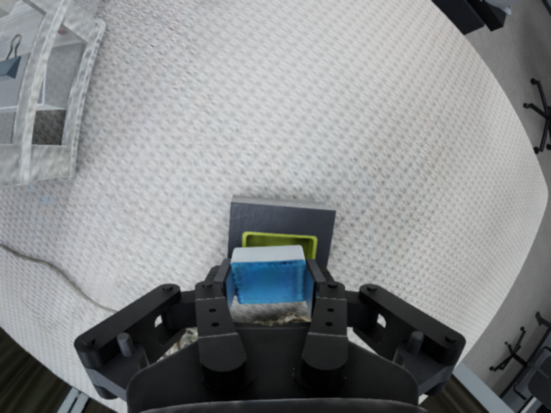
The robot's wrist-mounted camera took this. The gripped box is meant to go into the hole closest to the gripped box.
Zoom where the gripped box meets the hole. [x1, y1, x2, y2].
[160, 170, 340, 350]
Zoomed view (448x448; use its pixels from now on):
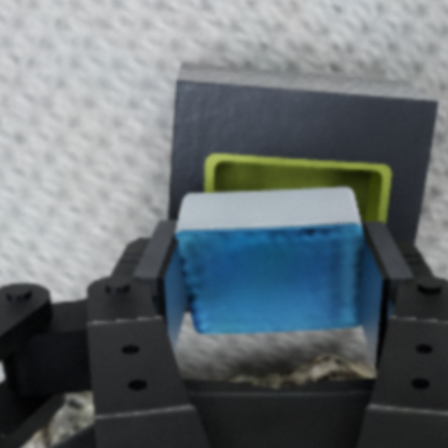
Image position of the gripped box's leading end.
(272,240)
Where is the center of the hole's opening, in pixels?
(296,225)
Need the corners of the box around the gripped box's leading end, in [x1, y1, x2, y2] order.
[183, 183, 356, 288]
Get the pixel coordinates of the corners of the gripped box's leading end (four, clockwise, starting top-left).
(183,191), (356,183), (354,281), (196,288)
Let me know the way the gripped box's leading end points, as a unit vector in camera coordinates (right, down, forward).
[-0.03, -0.35, 0.94]
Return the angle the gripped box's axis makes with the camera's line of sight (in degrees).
34.6 degrees
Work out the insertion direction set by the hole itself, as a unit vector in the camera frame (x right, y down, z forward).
[-0.13, -0.18, 0.97]
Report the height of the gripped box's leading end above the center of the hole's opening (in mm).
7 mm
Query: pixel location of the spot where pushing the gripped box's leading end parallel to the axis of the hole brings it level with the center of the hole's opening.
(269,229)
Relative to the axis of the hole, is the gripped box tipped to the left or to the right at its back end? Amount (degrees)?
left, 8.3 degrees
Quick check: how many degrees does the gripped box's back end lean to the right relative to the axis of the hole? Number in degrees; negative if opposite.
-8.3
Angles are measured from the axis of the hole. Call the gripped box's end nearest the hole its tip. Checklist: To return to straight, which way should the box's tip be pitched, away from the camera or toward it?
The tip should be pitched 8.3° away from the camera.
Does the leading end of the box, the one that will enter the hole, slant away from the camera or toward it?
toward
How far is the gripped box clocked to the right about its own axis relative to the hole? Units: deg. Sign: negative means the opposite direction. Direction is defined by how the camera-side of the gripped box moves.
-9.1
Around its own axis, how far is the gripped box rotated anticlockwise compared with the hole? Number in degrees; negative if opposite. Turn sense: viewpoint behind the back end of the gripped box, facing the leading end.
9.1
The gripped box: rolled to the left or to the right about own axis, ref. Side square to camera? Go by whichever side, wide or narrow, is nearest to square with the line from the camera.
left
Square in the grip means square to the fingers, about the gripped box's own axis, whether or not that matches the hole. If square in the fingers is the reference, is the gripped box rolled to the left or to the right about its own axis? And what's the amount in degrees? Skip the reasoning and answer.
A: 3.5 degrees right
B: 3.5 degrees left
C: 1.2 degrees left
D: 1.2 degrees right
B
